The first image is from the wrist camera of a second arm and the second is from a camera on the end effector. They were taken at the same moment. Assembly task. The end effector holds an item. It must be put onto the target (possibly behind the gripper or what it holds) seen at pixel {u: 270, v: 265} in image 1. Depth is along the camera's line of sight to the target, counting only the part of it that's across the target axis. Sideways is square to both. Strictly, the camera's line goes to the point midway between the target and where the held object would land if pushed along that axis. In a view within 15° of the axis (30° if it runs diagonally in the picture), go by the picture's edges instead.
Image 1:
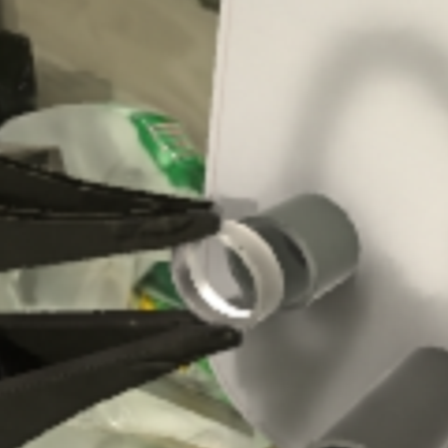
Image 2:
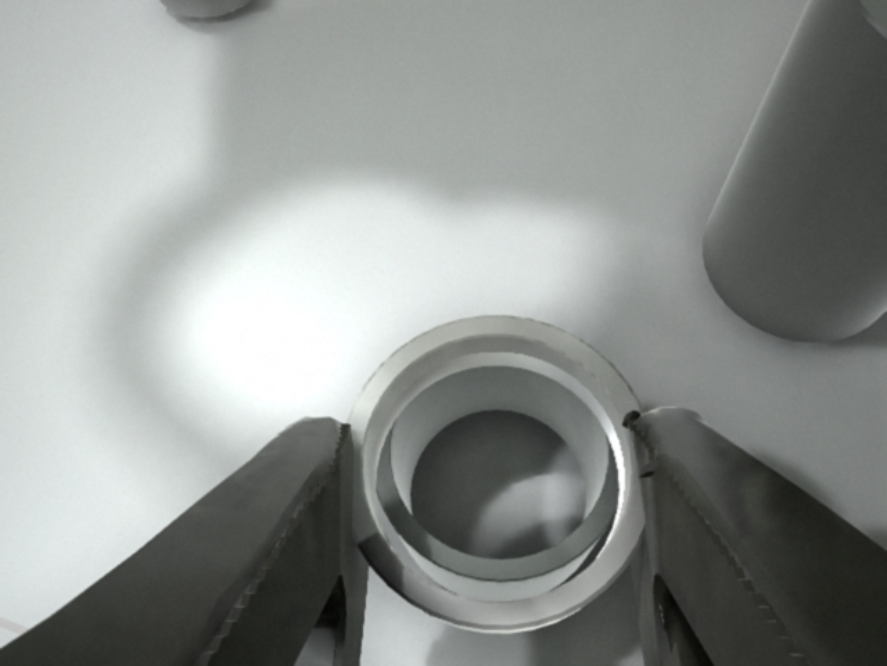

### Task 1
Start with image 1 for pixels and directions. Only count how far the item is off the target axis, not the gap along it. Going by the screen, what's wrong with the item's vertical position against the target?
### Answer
It's high
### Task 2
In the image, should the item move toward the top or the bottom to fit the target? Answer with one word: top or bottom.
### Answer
bottom
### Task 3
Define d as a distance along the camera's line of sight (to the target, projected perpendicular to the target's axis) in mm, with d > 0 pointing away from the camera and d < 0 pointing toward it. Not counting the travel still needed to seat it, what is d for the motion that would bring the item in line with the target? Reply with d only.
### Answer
-4.0
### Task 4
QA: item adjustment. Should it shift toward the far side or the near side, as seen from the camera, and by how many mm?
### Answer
Near side, 4.0 mm
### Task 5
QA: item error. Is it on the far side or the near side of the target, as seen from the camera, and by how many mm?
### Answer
Far side, 4.0 mm
